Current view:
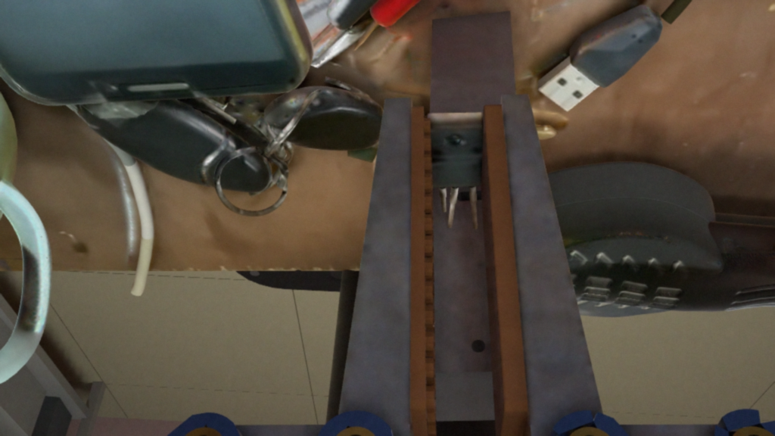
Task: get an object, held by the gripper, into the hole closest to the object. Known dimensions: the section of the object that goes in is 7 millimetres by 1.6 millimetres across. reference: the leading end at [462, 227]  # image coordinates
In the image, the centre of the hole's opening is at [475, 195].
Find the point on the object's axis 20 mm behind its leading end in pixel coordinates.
[454, 164]

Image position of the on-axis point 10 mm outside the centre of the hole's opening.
[471, 164]

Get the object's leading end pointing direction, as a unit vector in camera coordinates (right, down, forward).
[0.15, 0.58, 0.80]

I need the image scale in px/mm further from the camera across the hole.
3.7

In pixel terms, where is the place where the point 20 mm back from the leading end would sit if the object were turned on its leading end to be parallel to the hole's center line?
[451, 162]

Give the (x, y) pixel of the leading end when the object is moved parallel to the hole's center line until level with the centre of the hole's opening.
[463, 232]

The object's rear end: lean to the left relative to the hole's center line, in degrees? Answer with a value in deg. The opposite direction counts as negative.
-1

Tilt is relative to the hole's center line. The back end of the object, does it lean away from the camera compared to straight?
No

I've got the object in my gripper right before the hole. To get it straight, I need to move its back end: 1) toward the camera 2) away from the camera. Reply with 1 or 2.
2

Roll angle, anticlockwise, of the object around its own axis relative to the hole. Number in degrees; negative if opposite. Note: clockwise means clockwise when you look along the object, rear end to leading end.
-1

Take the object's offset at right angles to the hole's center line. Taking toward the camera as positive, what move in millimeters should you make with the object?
-9 mm

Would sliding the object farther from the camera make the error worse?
No

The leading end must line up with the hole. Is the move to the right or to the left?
right

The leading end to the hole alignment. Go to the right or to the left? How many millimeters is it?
right, 4 mm

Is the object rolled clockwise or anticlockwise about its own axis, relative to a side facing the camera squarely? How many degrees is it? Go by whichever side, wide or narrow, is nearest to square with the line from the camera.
clockwise, 6°
